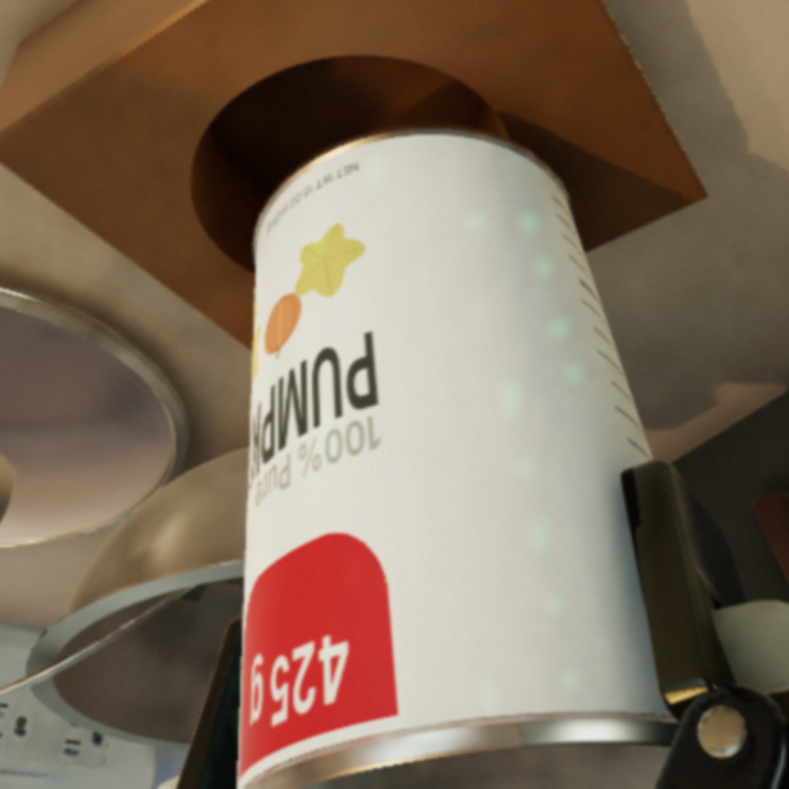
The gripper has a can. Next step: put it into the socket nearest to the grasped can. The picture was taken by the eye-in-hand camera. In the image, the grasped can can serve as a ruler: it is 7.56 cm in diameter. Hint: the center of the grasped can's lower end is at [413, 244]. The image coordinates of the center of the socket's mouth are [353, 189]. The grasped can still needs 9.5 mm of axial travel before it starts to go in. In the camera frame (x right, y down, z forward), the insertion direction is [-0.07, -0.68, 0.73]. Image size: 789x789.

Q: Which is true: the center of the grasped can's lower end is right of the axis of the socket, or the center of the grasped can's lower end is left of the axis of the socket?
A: right
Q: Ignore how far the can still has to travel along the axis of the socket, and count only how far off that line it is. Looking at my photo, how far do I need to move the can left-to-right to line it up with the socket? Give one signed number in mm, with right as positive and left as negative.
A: -12.4 mm
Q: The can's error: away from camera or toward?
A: Away from the camera.
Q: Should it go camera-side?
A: Yes.
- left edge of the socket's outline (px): [194, 210]
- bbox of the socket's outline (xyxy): [190, 56, 514, 294]
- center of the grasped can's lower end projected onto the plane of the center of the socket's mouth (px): [408, 216]
